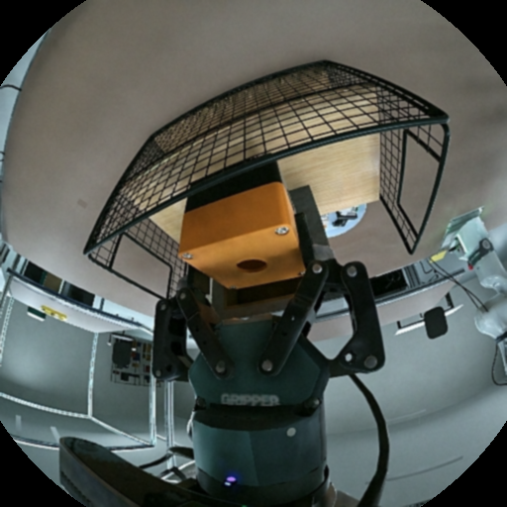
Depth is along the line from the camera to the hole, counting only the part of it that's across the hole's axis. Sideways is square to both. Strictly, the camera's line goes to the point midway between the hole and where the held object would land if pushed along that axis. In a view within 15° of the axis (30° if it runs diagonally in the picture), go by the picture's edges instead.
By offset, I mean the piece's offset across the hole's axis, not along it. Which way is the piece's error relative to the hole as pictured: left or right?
Right

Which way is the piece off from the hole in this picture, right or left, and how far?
Right, 8.1 mm

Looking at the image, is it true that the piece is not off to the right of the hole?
No

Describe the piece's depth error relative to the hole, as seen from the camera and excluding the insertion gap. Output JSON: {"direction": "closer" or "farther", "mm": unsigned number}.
{"direction": "farther", "mm": 7.4}

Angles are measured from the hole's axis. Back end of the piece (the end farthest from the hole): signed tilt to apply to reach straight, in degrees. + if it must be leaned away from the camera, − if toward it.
5°

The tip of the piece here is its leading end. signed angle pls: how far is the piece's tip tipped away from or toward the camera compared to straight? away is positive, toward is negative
+5°

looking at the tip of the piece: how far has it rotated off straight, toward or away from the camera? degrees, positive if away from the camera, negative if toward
+5°
